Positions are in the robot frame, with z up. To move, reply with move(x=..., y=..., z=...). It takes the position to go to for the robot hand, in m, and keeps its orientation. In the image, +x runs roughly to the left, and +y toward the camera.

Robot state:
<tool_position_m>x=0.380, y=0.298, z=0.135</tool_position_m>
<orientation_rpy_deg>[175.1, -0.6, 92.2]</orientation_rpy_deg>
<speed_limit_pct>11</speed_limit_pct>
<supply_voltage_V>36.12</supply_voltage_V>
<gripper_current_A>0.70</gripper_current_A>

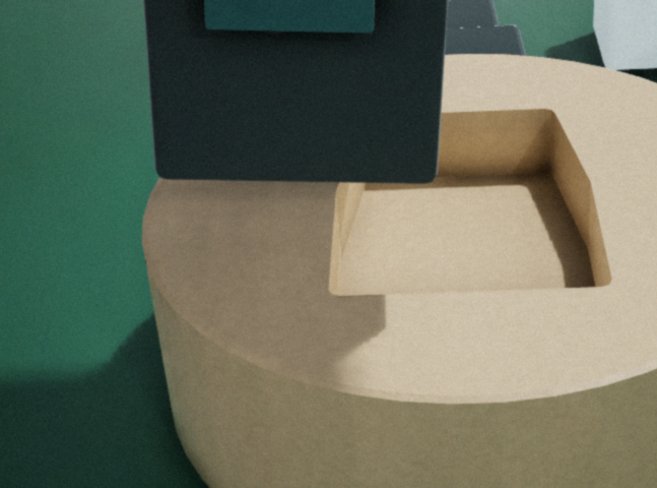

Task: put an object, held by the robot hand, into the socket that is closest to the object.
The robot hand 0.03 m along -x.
move(x=0.350, y=0.298, z=0.135)
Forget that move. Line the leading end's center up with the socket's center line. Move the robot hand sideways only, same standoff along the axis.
move(x=0.351, y=0.293, z=0.135)
